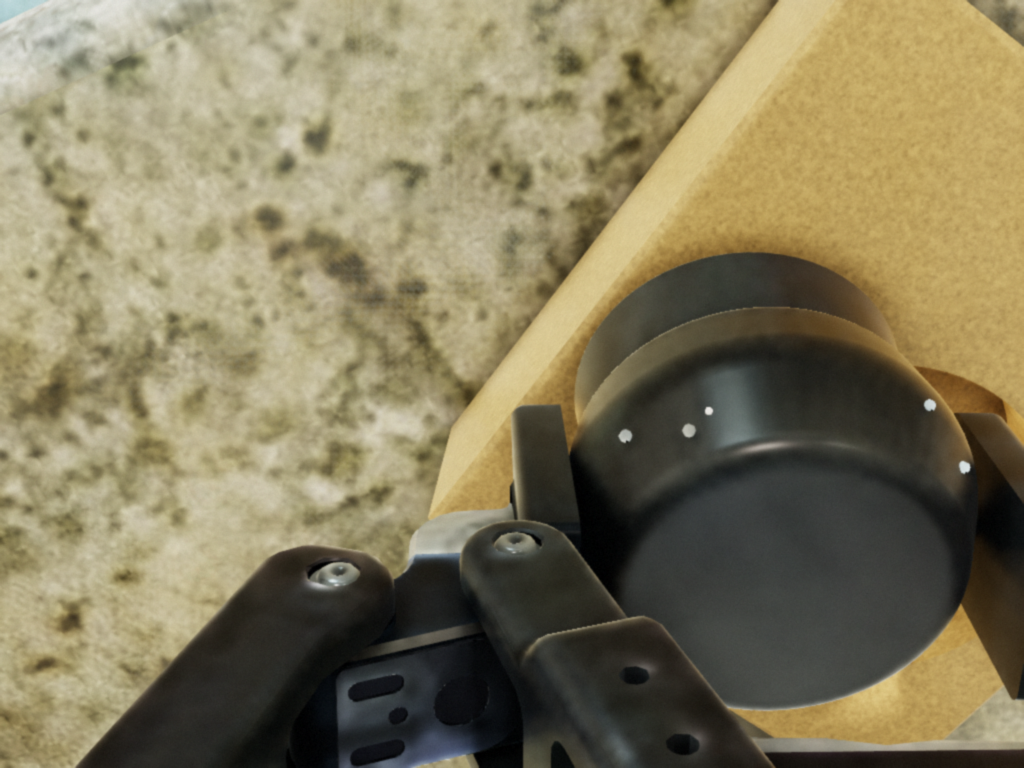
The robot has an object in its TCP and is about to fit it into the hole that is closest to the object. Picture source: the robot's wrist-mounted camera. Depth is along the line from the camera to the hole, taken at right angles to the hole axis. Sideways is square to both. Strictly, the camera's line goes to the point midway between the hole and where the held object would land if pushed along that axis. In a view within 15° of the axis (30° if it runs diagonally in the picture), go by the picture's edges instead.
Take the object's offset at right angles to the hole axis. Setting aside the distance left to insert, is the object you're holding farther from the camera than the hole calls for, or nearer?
Nearer
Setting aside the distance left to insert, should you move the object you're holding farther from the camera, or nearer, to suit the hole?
Farther
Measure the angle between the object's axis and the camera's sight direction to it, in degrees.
36 degrees
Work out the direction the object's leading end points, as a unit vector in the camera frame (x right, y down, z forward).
[0.02, -0.56, 0.83]
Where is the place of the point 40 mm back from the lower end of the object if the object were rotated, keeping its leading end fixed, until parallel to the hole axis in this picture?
[769, 532]
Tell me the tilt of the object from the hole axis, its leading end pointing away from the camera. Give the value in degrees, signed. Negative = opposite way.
-11
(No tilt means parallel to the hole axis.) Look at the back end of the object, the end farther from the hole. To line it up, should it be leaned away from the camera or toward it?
Toward it
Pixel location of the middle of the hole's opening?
[874, 525]
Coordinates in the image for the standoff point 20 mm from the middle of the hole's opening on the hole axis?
[902, 595]
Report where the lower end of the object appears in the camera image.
[735, 393]
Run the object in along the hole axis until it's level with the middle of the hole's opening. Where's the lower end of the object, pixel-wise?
[729, 369]
